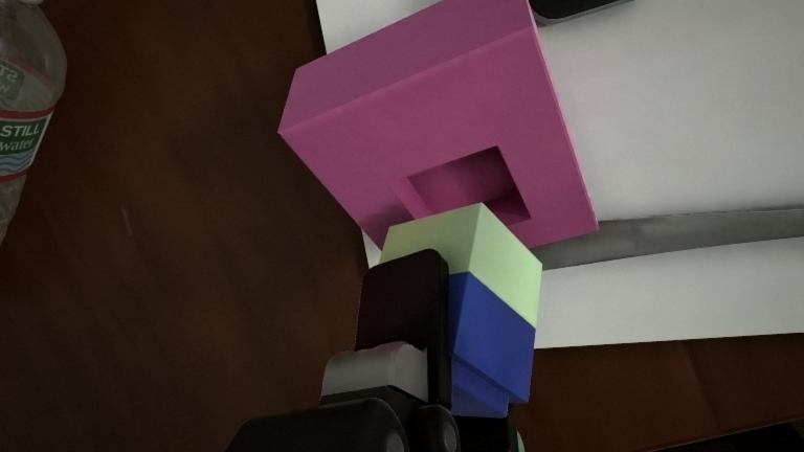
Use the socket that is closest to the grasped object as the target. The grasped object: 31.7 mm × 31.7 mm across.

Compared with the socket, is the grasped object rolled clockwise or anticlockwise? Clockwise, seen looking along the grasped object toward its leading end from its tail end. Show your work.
Across its leading end, its midline runs from (422, 253) to (514, 234)
Matched to the socket, that would run from (416, 247) to (519, 241)
So it's rolled about 12° anticlockwise
Final answer: anticlockwise

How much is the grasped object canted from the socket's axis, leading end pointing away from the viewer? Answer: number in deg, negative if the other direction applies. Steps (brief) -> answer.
If it were straight, the grasped object would be seen about 52° from end-on
It's seen about 59° from end-on
Its tail end leans 59 - 52 = 7° away from the viewer, so its leading end points toward the viewer
Final answer: -7

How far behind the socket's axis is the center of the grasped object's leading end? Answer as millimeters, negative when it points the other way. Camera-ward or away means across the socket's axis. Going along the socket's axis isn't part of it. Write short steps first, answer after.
Leading end at (465, 244), socket at (462, 201)
Gap along the axis ≈ 14.1 mm
Pushed straight in, it lands at (462, 208)
Its miss has a component of 6.8 px away from the viewer
Scale that way ≈ 2.25 px/mm
Offset = 6.8 / 2.25 = 3.0 mm
Final answer: 3.0

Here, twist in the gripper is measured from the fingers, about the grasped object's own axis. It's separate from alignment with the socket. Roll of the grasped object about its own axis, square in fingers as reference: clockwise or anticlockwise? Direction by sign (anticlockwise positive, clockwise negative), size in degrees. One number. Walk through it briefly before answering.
Across its leading end, its midline runs from (422, 253) to (514, 234)
Square in the fingers, that would run from (417, 249) to (518, 239)
So it's rolled about 9° anticlockwise
Final answer: 9

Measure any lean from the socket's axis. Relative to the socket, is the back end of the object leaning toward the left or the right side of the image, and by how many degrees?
Toward the left side, 13 degrees

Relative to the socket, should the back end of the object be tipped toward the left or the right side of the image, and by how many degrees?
Toward the right side, 13 degrees
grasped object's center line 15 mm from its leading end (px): (456, 292)
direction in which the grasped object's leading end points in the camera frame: [0.23, -0.83, 0.51]
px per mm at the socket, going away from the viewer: 2.3
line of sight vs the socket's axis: 47°
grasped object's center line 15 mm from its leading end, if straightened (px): (468, 289)
